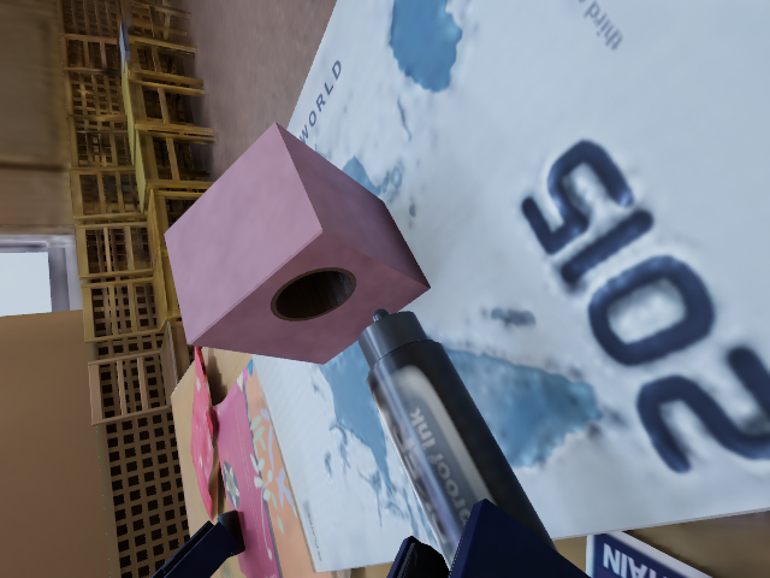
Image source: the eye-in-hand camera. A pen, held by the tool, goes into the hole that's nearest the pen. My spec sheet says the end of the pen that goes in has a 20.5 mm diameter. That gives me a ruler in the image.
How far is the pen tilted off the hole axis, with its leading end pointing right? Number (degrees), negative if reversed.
-1.7
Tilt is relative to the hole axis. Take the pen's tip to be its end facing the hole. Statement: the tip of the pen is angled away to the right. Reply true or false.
false
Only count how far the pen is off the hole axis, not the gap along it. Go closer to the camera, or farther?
Farther.
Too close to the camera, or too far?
Too close.
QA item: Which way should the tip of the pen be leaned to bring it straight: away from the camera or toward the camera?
The tip should be leaned 1.8° away from the camera.
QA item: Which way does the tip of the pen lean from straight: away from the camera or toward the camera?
The tip leans 1.8° toward the camera.
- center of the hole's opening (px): (314, 295)
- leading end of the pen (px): (377, 310)
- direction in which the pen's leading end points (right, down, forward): [-0.42, -0.79, 0.44]
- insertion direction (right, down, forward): [-0.39, -0.79, 0.47]
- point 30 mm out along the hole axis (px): (353, 394)
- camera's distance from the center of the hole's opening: 12.6 cm
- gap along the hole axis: 14 mm
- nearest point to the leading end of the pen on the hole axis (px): (331, 337)
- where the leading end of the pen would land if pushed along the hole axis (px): (358, 268)
